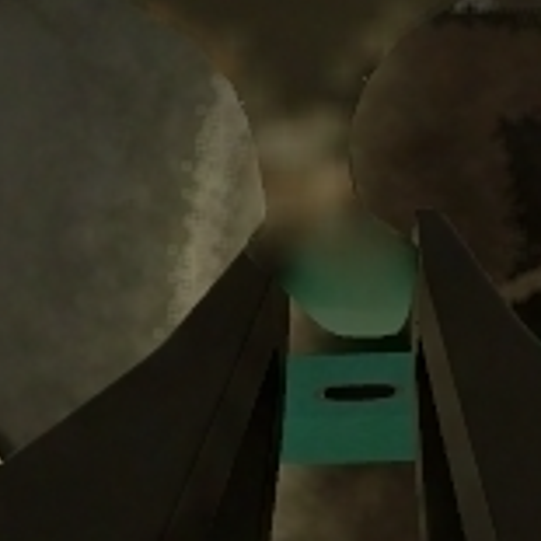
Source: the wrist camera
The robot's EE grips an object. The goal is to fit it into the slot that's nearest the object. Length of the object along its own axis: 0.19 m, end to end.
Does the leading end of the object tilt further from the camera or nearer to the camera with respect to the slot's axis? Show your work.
Leading end at [366, 333]
50 mm back along its center line: [350, 289]
If it were straight, that would be at [329, 189]
The difference has a component of 93.6 px nearer to the camera
At about 6.46 px/mm, that's 93.6 / 6.46 = 14.5 mm
Its tail end leans asin(14.5 / 50) = 17° that way, so its leading end points further from the camera
=> further

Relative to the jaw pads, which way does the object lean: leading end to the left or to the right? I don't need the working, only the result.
right
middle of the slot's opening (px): [358, 392]
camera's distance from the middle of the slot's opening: 19.9 cm
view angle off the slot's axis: 20°
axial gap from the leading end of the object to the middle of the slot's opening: 32.2 mm
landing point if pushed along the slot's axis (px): [381, 391]
